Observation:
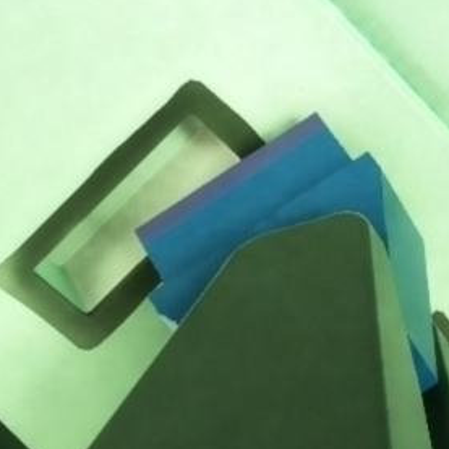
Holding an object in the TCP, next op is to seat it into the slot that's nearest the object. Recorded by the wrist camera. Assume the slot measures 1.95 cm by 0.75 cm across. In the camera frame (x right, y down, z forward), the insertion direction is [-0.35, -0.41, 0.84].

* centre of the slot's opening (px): (139, 217)
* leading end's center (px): (241, 194)
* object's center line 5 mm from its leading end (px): (262, 227)
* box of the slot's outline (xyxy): [30, 110, 247, 320]
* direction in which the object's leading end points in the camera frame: [-0.36, -0.56, 0.74]
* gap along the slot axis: 3.6 mm
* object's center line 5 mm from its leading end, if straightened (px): (260, 218)

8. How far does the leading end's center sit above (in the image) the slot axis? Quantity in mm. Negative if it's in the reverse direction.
+2.3

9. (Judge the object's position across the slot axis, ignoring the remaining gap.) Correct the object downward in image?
Yes

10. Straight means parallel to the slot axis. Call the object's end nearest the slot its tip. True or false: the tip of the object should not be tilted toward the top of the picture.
True

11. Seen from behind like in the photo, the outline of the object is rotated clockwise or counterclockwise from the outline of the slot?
clockwise

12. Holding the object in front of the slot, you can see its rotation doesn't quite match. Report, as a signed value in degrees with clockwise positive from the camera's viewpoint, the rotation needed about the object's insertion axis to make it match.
-10.2 degrees

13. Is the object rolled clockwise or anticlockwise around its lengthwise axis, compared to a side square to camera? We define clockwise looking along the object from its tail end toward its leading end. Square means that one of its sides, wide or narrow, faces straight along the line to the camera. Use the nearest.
anticlockwise

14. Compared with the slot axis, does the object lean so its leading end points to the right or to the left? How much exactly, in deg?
1.3° left

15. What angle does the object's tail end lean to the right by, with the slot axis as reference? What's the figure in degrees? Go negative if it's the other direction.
+1.3
